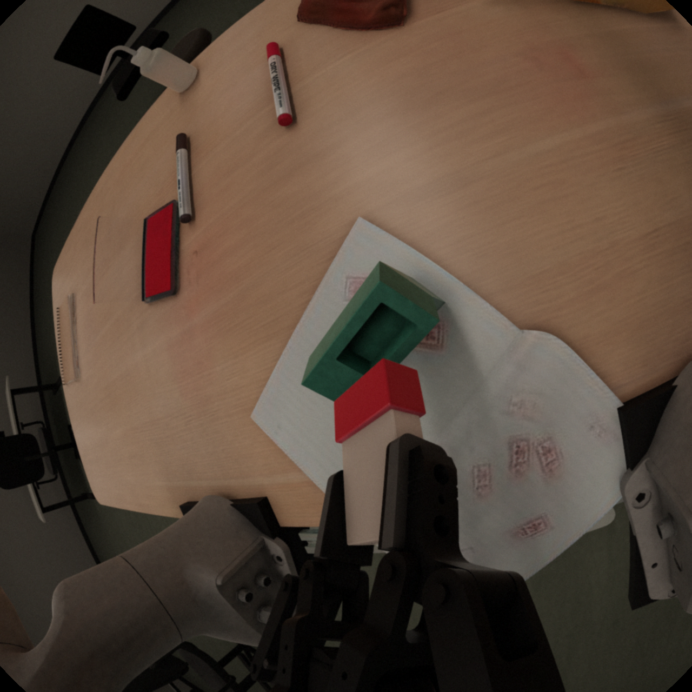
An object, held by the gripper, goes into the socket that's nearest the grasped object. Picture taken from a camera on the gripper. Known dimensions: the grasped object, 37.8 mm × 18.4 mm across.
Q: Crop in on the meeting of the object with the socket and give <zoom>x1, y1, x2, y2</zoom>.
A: <zoom>230, 220, 550, 540</zoom>
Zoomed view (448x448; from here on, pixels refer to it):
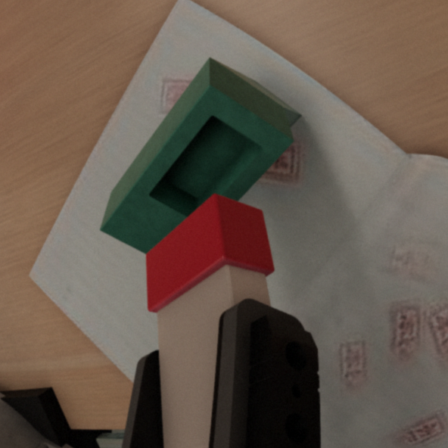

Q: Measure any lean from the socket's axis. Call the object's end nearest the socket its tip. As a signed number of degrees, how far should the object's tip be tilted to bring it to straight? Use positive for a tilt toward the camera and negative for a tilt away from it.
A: -16°

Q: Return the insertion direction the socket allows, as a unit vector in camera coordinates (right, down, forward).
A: [0.09, -0.57, 0.82]

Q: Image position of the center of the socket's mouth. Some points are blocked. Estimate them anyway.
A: x=203, y=172

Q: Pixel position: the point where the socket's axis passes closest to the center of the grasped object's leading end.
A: x=201, y=231

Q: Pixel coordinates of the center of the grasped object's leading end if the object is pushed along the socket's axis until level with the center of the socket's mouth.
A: x=203, y=173

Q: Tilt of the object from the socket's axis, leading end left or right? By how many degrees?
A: Left, 7°

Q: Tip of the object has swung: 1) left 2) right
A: 1

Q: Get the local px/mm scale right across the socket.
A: 2.7

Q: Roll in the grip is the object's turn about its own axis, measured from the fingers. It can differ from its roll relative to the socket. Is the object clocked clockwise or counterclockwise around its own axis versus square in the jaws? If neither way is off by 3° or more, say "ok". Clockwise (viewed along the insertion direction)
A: ok

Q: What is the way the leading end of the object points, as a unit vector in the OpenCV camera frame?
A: [-0.05, -0.77, 0.63]

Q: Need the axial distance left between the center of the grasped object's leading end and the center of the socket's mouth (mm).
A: 32 mm

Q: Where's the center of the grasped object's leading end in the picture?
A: x=201, y=233

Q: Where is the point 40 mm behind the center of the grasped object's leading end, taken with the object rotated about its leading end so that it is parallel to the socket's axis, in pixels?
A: x=196, y=340

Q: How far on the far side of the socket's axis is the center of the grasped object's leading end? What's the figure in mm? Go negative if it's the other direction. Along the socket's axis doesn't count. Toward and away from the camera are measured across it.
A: 1
